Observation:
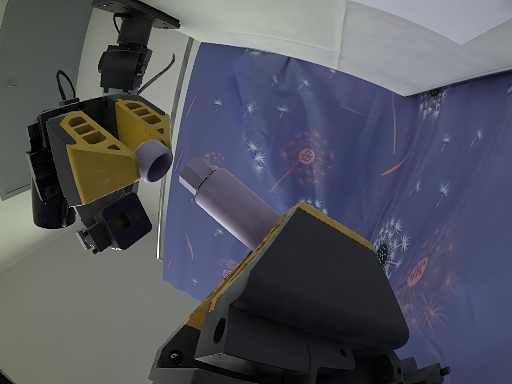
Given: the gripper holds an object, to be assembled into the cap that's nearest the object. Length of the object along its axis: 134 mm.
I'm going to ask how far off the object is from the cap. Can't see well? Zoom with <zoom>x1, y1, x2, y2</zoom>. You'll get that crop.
<zoom>100, 80, 270, 250</zoom>
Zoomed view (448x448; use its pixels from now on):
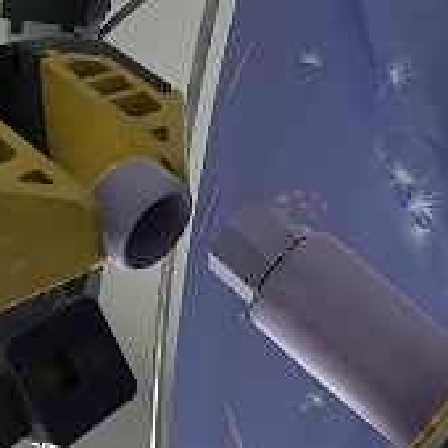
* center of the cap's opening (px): (158, 231)
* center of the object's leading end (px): (238, 233)
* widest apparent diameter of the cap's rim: 91 px
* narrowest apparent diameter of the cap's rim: 45 px
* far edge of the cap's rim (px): (176, 243)
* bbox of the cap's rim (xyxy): [124, 192, 190, 268]
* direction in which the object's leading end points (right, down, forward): [-0.77, -0.64, 0.06]
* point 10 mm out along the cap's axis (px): (192, 258)
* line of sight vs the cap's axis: 60 deg
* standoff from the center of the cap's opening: 1.6 cm
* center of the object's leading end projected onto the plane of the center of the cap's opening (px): (181, 189)
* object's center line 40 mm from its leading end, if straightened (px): (408, 360)
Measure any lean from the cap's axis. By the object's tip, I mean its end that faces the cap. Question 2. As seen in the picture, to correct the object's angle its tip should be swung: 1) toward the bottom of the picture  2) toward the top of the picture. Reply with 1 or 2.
1
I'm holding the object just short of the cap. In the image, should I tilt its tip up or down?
Down
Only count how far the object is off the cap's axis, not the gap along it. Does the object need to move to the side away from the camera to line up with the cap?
Yes
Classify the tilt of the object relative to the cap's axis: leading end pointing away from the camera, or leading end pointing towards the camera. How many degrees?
towards, 5 deg
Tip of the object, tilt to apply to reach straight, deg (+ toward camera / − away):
-5°
